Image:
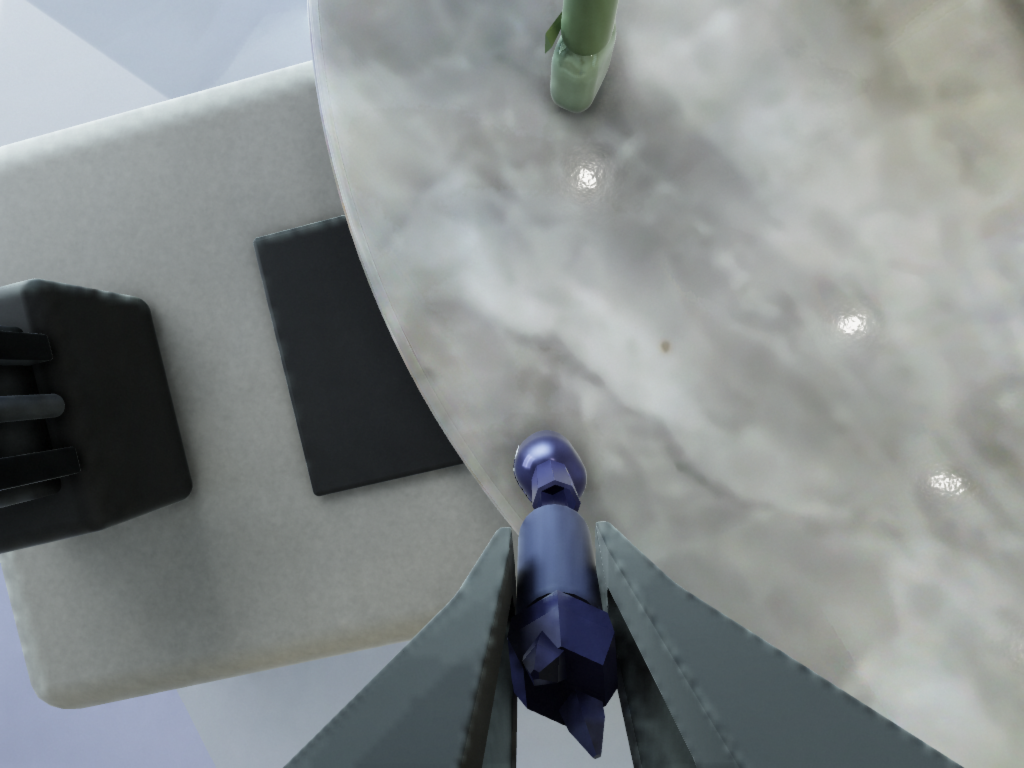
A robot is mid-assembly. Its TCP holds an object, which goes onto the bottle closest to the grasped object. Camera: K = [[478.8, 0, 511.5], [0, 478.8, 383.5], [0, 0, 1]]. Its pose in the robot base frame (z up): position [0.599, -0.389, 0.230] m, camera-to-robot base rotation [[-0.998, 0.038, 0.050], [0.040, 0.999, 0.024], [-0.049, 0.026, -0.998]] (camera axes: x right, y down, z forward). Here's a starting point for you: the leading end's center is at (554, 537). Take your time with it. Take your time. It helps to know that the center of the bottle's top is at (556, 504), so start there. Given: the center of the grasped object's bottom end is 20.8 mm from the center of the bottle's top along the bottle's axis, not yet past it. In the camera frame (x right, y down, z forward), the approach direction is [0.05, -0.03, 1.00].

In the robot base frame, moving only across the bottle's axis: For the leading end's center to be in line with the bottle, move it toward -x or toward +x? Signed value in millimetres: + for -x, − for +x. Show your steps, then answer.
Move to the right ≈ 2.0 mm, along [-1.00, -0.10, 0.00]
Move further from the camera ≈ -3.7 mm, along [-0.10, 1.00, 0.00]
x: 2.0 × -1.0 + -3.7 × -0.1 = -1.6 mm
=> 1.6
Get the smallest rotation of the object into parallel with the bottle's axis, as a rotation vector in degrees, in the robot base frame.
[8, -1, 0]
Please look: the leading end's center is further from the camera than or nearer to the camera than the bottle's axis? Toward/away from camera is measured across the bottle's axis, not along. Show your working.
Leading end at (554, 537), bottle at (556, 504)
Gap along the axis ≈ 20.8 mm
Pushed straight on, it lands at (551, 515)
Its miss has a component of 11.0 px further from the camera
Scale that way ≈ 3.0 px/mm
Offset = 11.0 / 3.0 = 3.7 mm
=> Further
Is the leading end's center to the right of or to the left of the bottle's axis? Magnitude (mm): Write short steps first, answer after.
Leading end at (554, 537), bottle at (556, 504)
Gap along the axis ≈ 20.8 mm
Pushed straight on, it lands at (551, 515)
Its miss has a component of 6.1 px to the left
Scale that way ≈ 3.02 px/mm
Offset = 6.1 / 3.02 = 2.0 mm
=> 2.0 mm left
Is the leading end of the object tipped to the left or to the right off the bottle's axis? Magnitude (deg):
1° right
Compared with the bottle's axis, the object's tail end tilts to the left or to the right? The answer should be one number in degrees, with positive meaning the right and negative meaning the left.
-1
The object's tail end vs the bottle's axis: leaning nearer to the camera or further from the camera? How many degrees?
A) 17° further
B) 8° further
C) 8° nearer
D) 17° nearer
B
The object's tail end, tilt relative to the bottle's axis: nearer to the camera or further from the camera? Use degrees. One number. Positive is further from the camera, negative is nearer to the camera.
8
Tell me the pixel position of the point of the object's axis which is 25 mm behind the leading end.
(557, 587)
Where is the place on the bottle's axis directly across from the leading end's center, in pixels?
(559, 523)
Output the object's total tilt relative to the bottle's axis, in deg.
8
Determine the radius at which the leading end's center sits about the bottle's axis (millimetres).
4.2
